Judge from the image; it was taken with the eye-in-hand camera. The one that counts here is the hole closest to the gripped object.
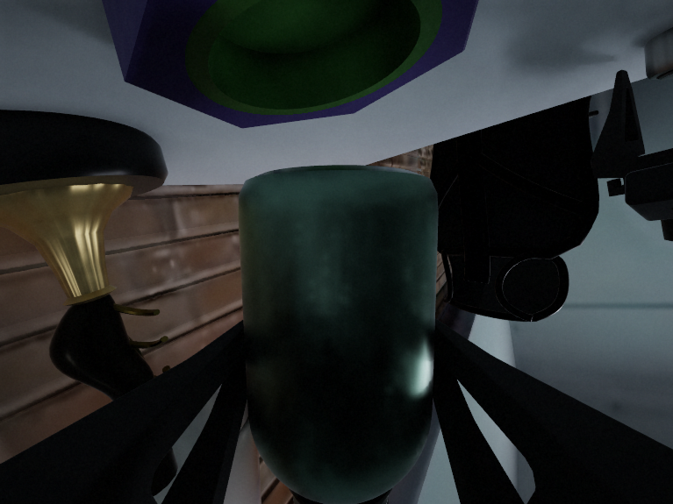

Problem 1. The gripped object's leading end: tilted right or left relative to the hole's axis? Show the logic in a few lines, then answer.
Leading end at (337, 178)
50 mm back along its center line: (339, 319)
If it were straight, that would be at (366, 316)
The difference has a component of 27.0 px left
At about 2.75 px/mm, that's 27.0 / 2.75 = 9.8 mm
Its back end leans asin(9.8 / 50) = 11° that way, so its leading end points right
=> right

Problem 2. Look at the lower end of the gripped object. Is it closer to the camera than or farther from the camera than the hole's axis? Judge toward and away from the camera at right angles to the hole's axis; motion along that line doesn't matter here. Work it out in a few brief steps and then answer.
Leading end at (337, 178), hole at (316, 65)
Gap along the axis ≈ 38.5 mm
Pushed straight in, it lands at (313, 61)
Its miss has a component of 4.9 px closer to the camera
Scale that way ≈ 1.6 px/mm
Offset = 4.9 / 1.6 = 3.1 mm
=> closer
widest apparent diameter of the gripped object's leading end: 178 px
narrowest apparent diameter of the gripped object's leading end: 25 px
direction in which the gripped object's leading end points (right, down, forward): [-0.01, -0.99, -0.12]
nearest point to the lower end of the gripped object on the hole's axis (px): (339, 179)
